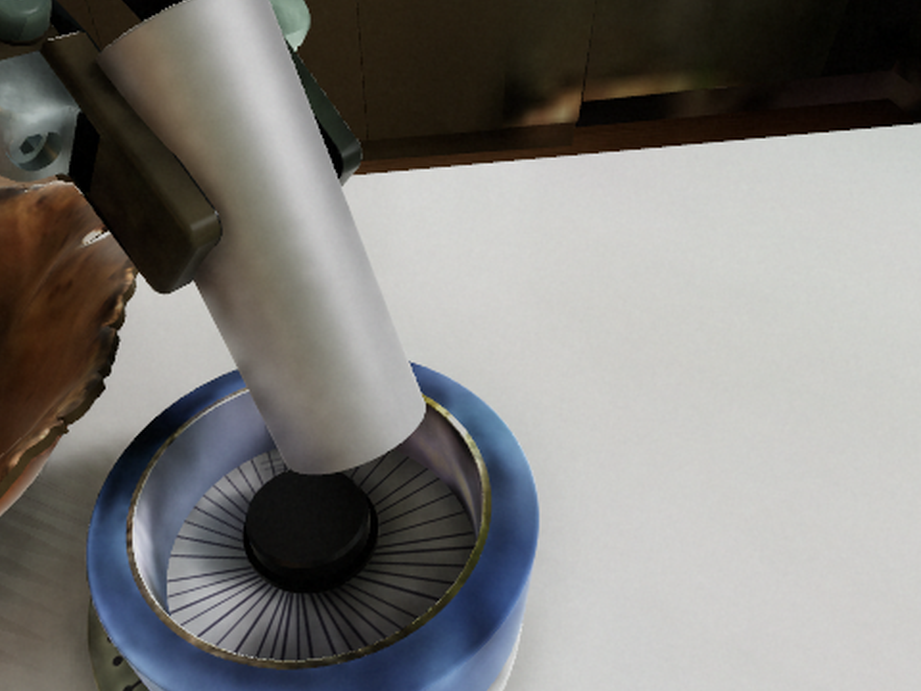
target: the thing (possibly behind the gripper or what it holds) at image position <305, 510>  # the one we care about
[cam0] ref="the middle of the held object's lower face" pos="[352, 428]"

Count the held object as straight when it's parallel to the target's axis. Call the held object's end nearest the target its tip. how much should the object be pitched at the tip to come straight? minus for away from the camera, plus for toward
-21°

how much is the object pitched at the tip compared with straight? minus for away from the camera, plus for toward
+21°

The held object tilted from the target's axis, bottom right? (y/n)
Yes

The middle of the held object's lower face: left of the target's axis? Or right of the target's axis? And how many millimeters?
13.6 mm right

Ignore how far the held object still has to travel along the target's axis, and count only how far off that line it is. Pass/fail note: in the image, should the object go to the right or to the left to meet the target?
To the left
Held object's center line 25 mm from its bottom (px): [304, 321]
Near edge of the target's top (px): [313, 565]
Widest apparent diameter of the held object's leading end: 152 px
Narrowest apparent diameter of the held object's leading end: 65 px
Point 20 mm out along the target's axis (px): [291, 454]
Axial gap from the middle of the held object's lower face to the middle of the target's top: 25.0 mm
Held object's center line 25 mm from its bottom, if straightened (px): [339, 333]
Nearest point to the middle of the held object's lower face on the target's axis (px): [287, 438]
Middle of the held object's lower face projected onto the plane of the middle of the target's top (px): [362, 502]
